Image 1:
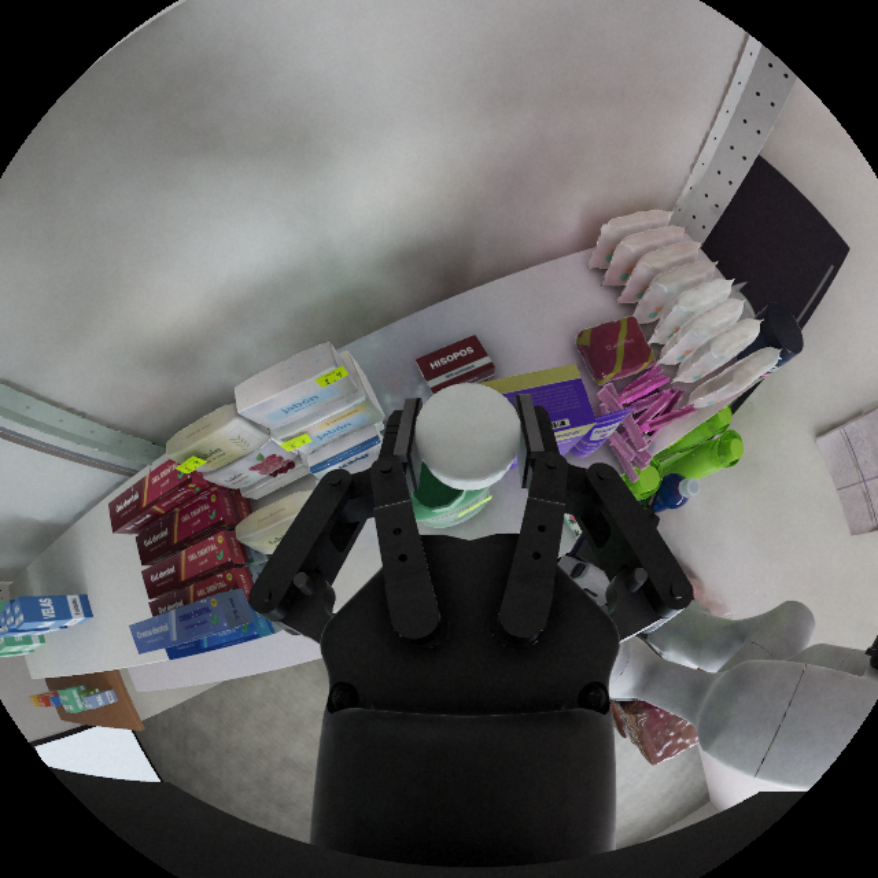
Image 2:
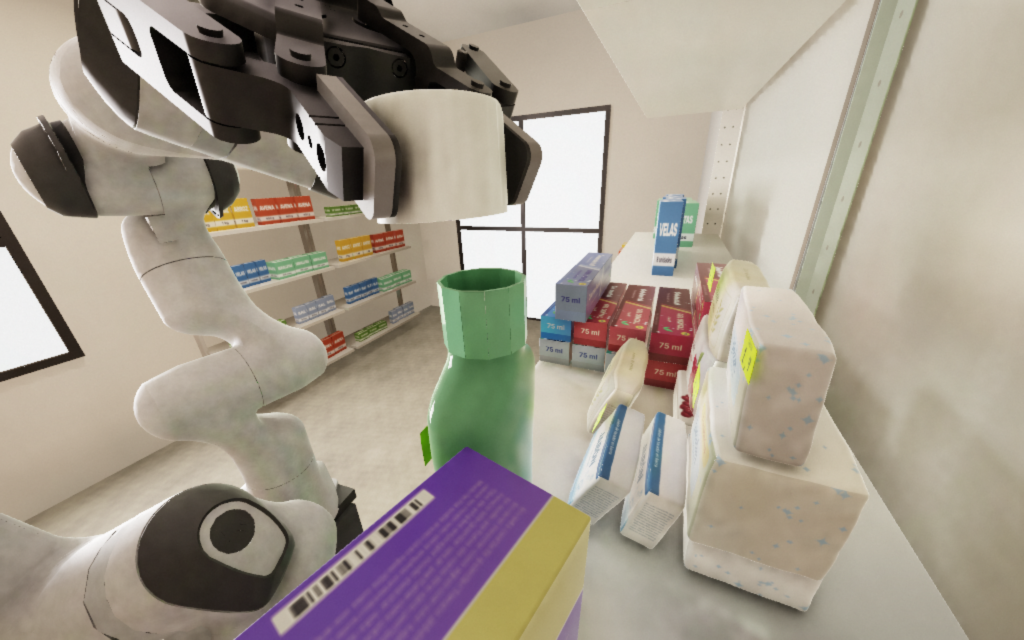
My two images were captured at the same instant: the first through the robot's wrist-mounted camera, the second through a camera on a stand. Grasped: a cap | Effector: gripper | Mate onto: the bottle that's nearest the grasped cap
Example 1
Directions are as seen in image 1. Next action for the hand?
Shift the cap 20.0 mm left and 10.0 mm down in the image. Then push it straight on.
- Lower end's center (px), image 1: (468, 447)
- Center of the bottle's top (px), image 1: (433, 476)
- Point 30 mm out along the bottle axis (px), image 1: (426, 468)
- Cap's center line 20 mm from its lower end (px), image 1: (468, 438)
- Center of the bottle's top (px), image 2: (481, 278)
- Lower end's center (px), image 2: (445, 216)
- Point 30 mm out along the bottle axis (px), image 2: (476, 203)
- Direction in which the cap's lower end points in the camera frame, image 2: [0.06, 0.93, 0.36]
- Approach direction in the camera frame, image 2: [0.04, 0.92, 0.38]
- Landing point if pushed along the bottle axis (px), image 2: (453, 294)
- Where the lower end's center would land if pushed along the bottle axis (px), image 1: (469, 458)
